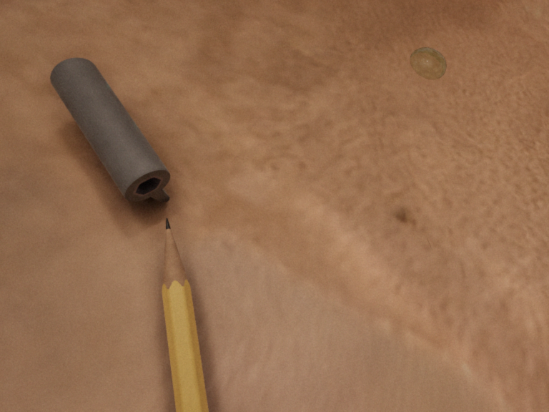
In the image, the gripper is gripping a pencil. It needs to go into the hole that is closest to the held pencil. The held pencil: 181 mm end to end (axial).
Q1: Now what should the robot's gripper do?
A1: Swing the pencil's back end 24 degrees to the right, pivoting on its leading end. Move the pencil 0.7 mm to the right and 4.4 mm away from the viewer. Then slide it straight in.
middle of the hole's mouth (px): x=148, y=186
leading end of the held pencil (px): x=166, y=218
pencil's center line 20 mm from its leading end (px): x=175, y=286
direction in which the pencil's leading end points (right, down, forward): [-0.22, -0.92, 0.31]
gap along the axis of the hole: 13.9 mm
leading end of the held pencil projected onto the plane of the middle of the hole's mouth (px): x=142, y=181
